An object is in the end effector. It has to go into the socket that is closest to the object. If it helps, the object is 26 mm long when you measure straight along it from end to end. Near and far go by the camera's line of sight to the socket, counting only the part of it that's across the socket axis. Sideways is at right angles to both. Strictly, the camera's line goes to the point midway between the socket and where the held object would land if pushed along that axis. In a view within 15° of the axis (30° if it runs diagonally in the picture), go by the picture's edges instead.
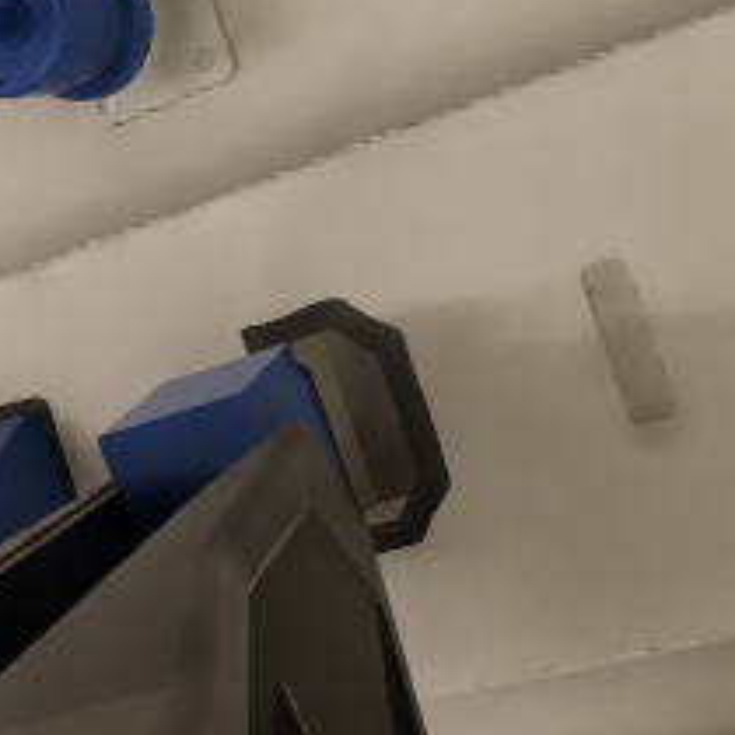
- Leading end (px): [292, 444]
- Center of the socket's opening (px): [350, 428]
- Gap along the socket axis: 0.0043 m
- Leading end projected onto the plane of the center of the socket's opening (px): [310, 433]
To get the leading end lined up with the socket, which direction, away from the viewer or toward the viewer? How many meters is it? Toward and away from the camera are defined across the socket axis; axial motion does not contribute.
0.0038 m toward
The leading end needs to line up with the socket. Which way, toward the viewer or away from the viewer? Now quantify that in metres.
0.0038 m toward
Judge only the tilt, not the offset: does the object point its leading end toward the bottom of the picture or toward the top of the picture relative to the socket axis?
Up
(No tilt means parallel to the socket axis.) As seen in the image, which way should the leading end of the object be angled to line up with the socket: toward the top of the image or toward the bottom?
bottom
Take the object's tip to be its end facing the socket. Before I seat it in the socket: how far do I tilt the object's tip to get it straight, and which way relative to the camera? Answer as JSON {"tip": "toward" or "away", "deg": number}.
{"tip": "toward", "deg": 7}
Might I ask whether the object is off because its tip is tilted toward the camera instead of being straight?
No
